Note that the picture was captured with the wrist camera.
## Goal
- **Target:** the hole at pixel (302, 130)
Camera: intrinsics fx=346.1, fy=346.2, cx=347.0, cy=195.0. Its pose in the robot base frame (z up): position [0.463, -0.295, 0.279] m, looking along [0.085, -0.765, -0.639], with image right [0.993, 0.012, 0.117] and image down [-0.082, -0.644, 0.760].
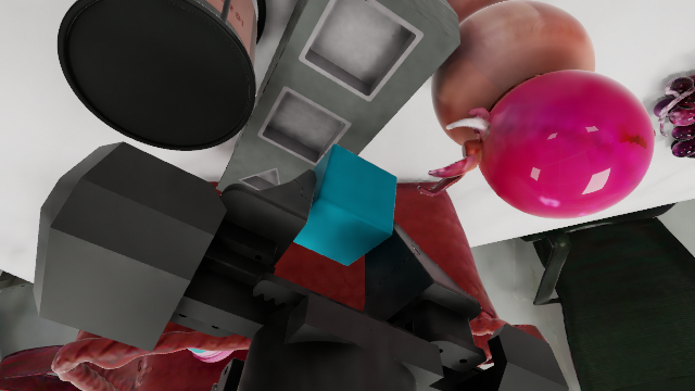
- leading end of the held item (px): (347, 180)
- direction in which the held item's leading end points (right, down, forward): [0.18, -0.73, 0.66]
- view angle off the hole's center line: 41°
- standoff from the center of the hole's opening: 38 mm
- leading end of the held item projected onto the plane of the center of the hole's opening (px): (357, 139)
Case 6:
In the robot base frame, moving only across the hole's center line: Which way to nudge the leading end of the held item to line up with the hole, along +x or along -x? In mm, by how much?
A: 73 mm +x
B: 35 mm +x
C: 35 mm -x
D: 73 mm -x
C
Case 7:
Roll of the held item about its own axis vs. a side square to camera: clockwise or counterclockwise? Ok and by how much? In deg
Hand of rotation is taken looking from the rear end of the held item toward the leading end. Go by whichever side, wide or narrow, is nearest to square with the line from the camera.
clockwise, 21°
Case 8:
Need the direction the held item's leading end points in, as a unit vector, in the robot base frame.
[0.30, -0.03, -0.95]
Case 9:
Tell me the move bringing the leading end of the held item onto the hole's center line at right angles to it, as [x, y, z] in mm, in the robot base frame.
[-35.5, 1.8, -11.0]
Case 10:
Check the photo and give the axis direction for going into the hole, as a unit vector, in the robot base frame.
[0.29, -0.03, -0.96]
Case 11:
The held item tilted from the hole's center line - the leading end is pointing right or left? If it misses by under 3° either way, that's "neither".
neither
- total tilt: 0°
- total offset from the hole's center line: 37 mm
